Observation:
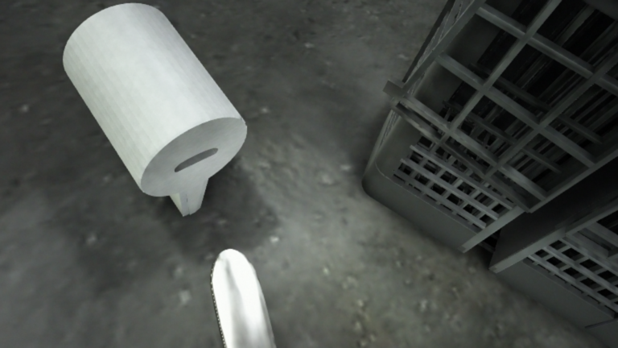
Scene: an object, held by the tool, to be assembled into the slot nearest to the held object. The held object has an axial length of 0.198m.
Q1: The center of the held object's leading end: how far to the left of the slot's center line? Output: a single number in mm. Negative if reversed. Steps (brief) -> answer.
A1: Leading end at (227, 250), slot at (196, 158)
Gap along the axis ≈ 28.7 mm
Pushed straight in, it lands at (170, 166)
Its miss has a component of 26.1 px to the left
Scale that way ≈ 3.64 px/mm
Offset = 26.1 / 3.64 = 7.2 mm
=> 7.2
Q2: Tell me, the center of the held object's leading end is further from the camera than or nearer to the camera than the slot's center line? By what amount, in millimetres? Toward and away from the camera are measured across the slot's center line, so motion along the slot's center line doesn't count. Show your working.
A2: Leading end at (227, 250), slot at (196, 158)
Gap along the axis ≈ 28.7 mm
Pushed straight in, it lands at (170, 166)
Its miss has a component of 7.6 px nearer to the camera
Scale that way ≈ 1.55 px/mm
Offset = 7.6 / 1.55 = 4.9 mm
=> nearer, 4.9 mm
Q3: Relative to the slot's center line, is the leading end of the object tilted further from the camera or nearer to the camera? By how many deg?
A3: further, 6°
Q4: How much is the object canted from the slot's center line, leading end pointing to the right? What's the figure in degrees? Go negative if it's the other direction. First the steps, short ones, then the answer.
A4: Leading end at (227, 250)
10 mm back along its center line: (235, 287)
If it were straight, that would be at (248, 282)
The difference has a component of 13.4 px to the left
At about 4.11 px/mm, that's 13.4 / 4.11 = 3.3 mm
Its tail end leans asin(3.3 / 10) = 19° that way, so its leading end points to the right
=> 19
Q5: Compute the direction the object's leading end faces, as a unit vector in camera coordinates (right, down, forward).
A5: [-0.29, -0.86, 0.42]
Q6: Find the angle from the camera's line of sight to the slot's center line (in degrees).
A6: 65°
